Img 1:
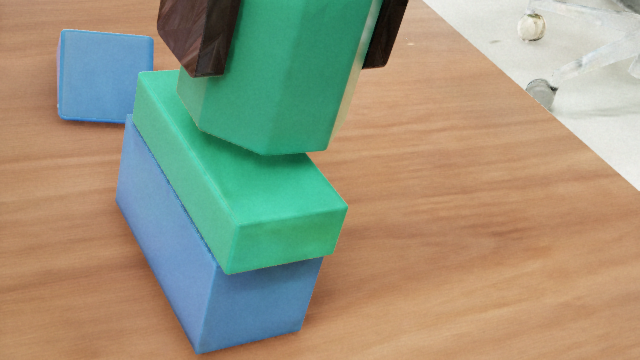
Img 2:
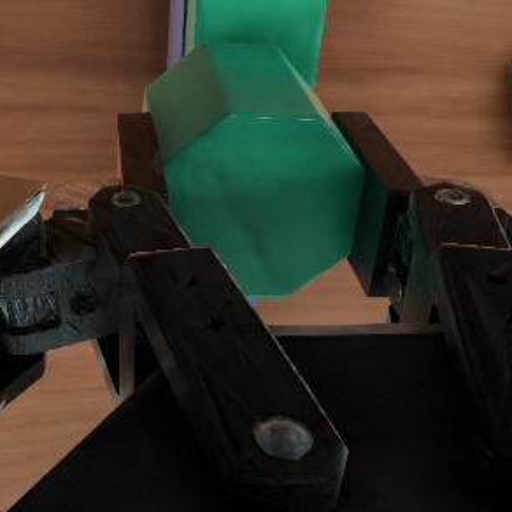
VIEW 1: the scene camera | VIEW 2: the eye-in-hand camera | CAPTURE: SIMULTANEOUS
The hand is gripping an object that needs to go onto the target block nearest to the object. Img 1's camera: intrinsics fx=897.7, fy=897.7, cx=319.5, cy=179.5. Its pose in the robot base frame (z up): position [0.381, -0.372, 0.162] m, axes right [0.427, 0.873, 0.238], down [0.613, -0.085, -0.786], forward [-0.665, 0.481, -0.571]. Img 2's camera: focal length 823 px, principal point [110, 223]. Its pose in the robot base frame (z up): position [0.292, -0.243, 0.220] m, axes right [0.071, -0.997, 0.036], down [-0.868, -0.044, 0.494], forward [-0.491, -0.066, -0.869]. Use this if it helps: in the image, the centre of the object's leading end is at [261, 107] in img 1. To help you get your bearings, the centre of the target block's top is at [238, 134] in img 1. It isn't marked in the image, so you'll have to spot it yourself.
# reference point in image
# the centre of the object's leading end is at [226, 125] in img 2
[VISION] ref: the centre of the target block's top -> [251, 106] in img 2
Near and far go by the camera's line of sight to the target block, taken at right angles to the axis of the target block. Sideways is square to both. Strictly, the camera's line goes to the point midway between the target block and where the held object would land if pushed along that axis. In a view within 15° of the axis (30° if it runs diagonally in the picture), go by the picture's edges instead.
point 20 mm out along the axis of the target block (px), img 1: [254, 61]
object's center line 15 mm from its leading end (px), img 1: [275, 52]
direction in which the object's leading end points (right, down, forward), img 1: [-0.25, 0.79, 0.56]
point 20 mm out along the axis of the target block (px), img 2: [269, 141]
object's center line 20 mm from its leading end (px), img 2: [241, 164]
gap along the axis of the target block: 5 mm
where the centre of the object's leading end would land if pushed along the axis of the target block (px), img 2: [222, 116]
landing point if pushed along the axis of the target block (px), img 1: [257, 126]
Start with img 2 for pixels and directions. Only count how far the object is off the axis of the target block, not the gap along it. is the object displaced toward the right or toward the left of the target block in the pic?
toward the left
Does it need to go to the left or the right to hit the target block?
right
